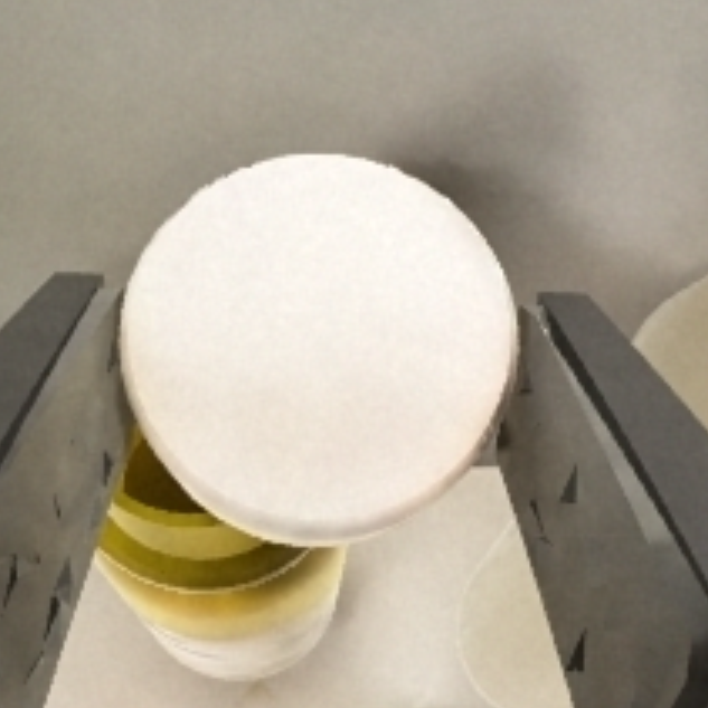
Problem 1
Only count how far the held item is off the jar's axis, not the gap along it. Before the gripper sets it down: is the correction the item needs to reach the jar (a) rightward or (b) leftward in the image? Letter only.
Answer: b
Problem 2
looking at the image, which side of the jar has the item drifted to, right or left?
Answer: right
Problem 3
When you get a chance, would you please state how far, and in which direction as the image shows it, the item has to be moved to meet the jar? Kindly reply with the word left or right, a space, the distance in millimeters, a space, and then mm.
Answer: left 11.7 mm
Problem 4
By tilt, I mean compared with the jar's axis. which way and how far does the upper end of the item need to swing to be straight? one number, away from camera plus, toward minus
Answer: +14°
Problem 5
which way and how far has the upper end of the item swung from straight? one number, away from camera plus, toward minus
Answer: -14°
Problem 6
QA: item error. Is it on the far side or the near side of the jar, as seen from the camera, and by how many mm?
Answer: Near side, 1.8 mm
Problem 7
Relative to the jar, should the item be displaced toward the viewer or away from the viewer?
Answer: Away from the viewer
